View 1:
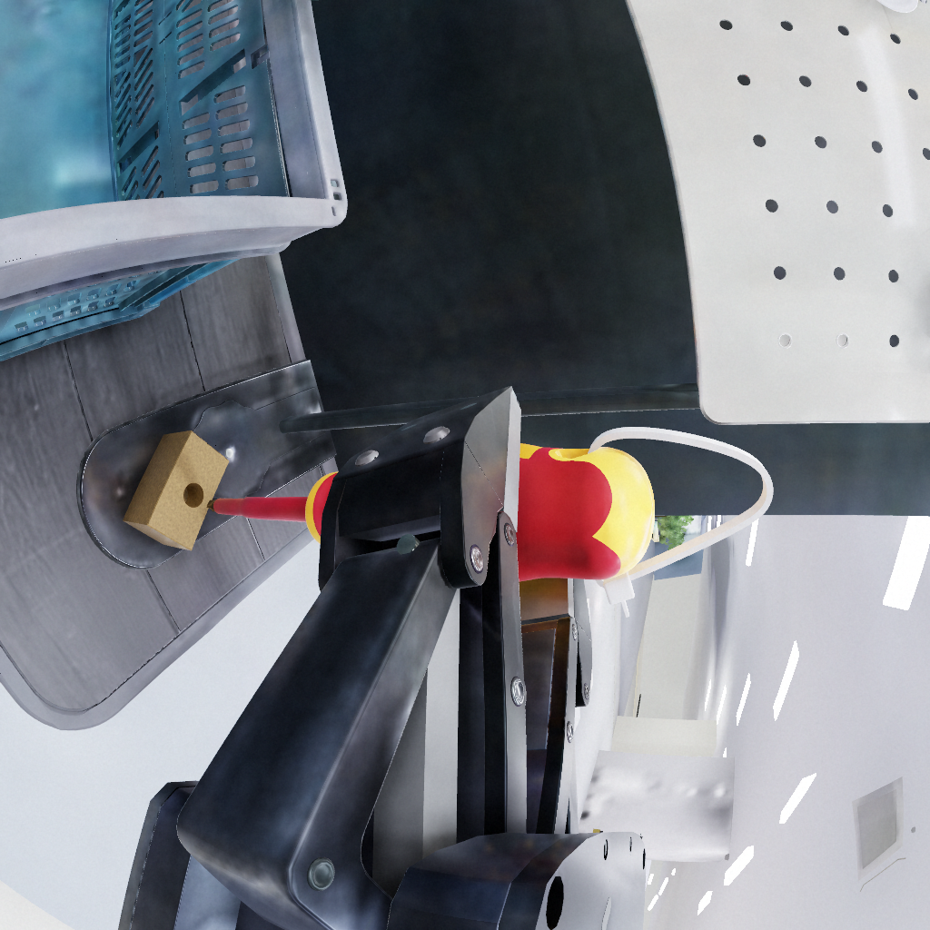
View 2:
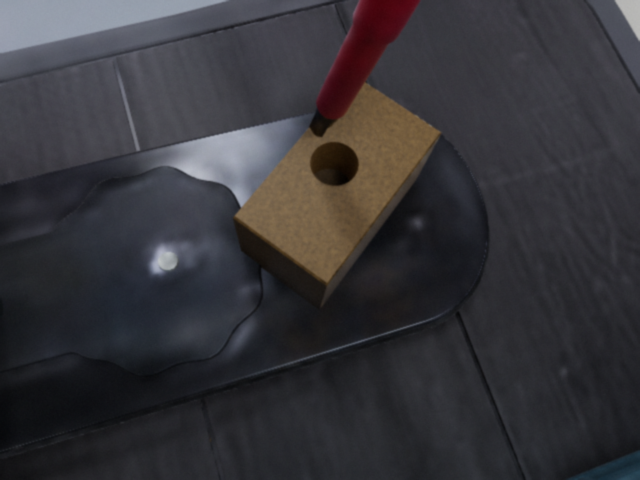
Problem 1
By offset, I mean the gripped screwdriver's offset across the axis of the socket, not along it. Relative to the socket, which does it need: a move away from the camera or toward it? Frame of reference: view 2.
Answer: toward

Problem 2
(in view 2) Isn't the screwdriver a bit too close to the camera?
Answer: No

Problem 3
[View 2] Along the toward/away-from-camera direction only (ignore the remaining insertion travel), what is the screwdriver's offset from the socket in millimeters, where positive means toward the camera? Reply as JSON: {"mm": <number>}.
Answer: {"mm": -5}

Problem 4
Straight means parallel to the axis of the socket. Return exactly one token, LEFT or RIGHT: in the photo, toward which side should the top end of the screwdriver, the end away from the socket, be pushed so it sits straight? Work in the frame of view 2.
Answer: LEFT

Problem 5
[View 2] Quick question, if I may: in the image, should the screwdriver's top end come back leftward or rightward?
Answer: It should come back 11° leftward.

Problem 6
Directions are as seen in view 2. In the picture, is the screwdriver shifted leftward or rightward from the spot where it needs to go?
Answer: It's shifted leftward.
